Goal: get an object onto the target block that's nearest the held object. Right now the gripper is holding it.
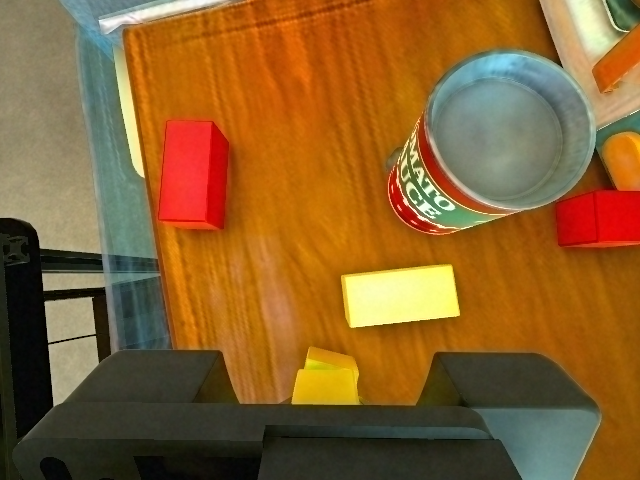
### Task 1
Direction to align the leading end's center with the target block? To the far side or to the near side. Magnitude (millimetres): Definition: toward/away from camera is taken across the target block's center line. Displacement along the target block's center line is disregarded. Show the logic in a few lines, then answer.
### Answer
Leading end at (326, 396), target block at (326, 392)
Gap along the axis ≈ 5.1 mm
Pushed straight on, it lands at (326, 392)
Its miss has a component of 0.4 px to the near side
Scale that way ≈ 1.98 px/mm
Offset = 0.4 / 1.98 = 0.2 mm
So: Far side, 0.2 mm
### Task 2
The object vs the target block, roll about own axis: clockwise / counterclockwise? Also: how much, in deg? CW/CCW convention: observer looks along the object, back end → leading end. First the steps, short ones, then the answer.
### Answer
Across its leading end, its midline runs from (298, 396) to (354, 396)
Matched to the target block, that would run from (298, 390) to (353, 402)
So it's rolled about 14° counterclockwise
So: Counterclockwise, 14°
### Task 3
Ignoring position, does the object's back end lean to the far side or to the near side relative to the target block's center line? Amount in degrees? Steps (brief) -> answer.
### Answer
If it were straight, the object would be seen about 21° from end-on
It's seen about 34° from end-on
Its back end leans 34 - 21 = 13° to the far side, so its leading end points to the near side
So: Far side, 13°
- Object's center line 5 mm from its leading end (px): (326, 402)
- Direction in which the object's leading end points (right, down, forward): [0.02, -0.11, 0.99]
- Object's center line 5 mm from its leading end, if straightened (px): (326, 400)
